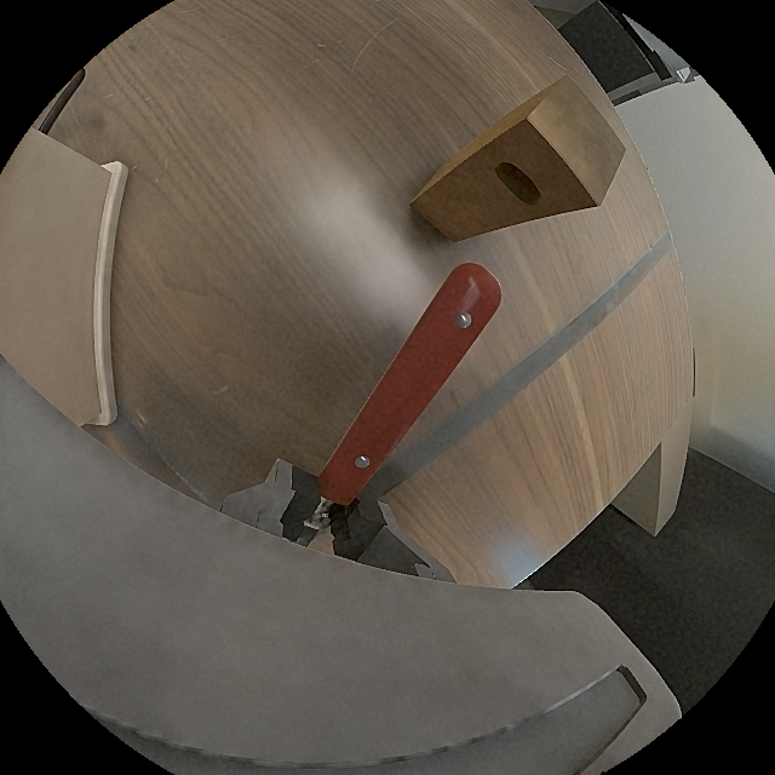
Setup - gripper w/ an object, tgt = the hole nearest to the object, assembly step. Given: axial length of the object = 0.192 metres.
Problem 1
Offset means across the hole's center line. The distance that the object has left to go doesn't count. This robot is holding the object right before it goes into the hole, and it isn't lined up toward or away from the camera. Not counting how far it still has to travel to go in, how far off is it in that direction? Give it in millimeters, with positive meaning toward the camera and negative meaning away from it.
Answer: -1 mm
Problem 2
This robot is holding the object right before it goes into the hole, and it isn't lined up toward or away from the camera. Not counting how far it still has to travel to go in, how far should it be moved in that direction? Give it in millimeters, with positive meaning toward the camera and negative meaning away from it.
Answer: +1 mm
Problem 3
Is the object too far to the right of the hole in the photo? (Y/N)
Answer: Y
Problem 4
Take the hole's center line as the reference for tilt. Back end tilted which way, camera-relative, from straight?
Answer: Away from the camera.
